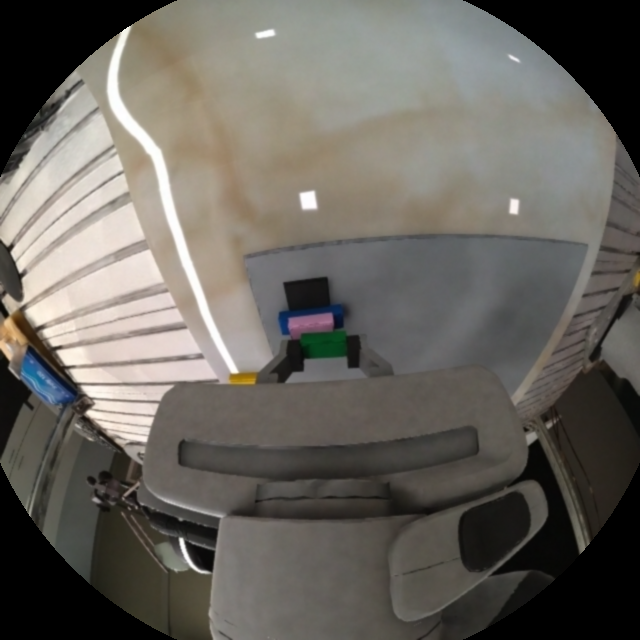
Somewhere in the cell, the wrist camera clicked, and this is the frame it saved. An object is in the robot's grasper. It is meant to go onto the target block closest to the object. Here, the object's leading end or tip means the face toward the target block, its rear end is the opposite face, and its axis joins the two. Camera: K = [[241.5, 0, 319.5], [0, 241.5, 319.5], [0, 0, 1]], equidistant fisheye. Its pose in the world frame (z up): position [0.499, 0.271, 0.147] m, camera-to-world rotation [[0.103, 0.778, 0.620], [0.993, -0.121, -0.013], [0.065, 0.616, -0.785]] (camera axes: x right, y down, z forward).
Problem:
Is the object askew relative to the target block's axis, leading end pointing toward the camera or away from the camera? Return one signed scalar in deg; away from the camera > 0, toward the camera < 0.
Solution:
1
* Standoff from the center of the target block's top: 1.4 mm
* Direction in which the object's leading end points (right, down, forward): [0.00, -0.61, 0.80]

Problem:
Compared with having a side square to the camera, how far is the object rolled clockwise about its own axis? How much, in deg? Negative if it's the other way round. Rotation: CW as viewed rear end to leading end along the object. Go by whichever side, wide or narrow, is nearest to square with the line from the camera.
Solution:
-3

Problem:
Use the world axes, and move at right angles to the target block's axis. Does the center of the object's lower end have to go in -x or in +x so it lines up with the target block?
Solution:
-x

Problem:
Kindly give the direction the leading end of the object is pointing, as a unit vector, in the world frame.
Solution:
[0.02, 0.06, -1.00]
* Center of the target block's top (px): (312, 333)

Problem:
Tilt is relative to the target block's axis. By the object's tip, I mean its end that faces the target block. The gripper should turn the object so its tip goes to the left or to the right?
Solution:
So the tip goes to the left.
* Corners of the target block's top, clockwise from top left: (289, 328), (332, 323), (333, 338), (293, 343)
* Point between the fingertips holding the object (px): (324, 342)
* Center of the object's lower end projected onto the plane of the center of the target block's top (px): (324, 339)
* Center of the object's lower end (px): (324, 340)

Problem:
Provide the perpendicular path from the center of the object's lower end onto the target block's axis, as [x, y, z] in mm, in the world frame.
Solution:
[-6.3, -7.8, 0.0]

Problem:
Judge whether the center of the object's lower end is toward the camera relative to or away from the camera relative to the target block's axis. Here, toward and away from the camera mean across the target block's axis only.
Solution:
Away

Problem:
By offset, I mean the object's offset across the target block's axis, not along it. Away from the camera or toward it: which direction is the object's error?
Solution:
Away from the camera.

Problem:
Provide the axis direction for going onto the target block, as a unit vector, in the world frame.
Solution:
[0.00, 0.00, -1.00]

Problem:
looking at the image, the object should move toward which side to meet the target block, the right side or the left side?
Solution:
the left side

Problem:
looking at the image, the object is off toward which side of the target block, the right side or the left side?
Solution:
the right side

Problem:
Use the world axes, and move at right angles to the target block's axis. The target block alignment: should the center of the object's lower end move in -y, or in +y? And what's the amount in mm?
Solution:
-y, 7.8 mm
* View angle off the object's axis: 42°
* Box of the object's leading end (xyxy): [300, 330, 346, 349]
